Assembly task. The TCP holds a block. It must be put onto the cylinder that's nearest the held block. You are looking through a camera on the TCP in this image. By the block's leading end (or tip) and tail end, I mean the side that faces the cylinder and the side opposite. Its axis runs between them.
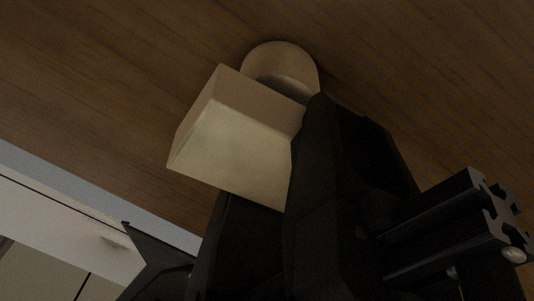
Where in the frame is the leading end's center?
(288,143)
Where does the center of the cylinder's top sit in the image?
(276,119)
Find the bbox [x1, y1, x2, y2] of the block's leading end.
[176, 60, 399, 199]
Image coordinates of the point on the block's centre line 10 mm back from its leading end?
(287,169)
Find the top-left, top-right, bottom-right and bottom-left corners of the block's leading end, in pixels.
(219,60), (399,155), (335,199), (176,130)
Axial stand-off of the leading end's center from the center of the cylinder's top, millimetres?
7.3 mm
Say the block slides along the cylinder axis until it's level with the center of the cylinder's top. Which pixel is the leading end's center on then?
(289,129)
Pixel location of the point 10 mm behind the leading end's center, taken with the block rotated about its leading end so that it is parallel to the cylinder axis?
(288,163)
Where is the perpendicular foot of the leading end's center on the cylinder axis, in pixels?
(275,131)
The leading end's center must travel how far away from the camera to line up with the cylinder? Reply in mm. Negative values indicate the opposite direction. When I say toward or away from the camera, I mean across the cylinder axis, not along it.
-3.8
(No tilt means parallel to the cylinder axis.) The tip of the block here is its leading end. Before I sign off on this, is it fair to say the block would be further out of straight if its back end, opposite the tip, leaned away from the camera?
Yes
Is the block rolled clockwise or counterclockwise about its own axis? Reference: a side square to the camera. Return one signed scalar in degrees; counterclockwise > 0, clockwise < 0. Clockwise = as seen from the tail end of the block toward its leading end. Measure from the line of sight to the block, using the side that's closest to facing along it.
-32
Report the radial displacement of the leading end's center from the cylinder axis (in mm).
5.6 mm
